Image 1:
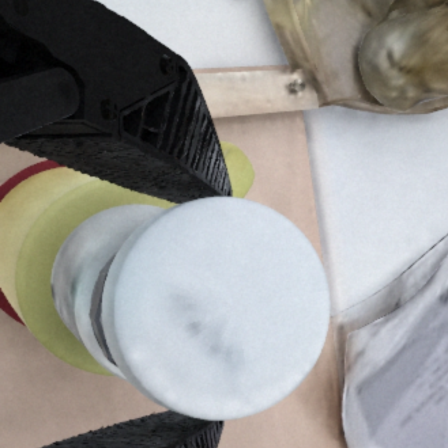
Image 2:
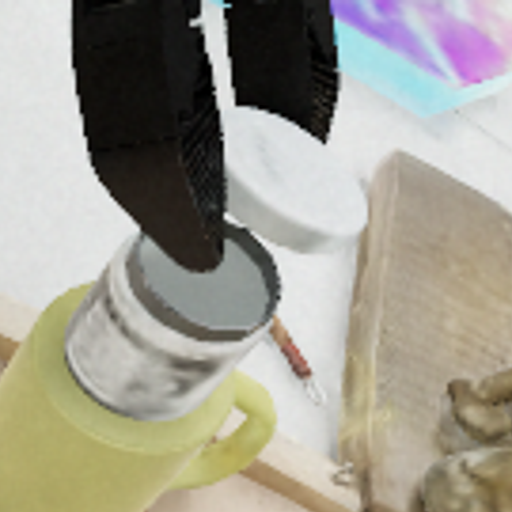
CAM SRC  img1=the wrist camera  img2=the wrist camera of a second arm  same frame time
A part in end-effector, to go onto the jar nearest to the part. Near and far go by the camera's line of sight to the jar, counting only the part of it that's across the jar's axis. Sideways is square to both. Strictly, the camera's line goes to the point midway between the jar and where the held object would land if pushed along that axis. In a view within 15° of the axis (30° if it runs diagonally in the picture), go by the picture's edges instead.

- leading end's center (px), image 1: (219, 307)
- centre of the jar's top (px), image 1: (186, 310)
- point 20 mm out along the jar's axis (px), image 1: (210, 325)
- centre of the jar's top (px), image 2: (211, 268)
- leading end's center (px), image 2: (271, 190)
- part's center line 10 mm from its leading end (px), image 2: (291, 169)
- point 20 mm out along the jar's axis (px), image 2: (242, 232)
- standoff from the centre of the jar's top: 33.3 mm
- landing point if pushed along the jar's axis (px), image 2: (217, 251)
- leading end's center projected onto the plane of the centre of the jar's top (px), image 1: (178, 284)

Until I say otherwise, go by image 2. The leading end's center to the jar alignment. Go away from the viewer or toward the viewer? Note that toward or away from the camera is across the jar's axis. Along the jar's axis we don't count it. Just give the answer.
toward

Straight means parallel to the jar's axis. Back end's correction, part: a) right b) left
b

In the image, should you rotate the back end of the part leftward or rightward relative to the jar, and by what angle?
Leftward, 2°

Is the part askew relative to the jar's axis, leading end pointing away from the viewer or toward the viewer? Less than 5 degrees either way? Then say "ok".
toward

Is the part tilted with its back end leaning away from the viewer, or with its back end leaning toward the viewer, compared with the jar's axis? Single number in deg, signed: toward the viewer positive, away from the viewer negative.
-12

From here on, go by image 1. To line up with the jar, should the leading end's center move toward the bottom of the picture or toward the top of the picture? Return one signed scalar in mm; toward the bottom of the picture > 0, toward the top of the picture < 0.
5.6

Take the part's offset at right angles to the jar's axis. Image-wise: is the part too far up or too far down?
Too far up

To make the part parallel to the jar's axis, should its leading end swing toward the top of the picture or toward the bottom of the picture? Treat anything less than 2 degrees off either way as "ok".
up

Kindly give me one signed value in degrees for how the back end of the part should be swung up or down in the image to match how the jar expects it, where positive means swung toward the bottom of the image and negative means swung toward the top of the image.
+11°
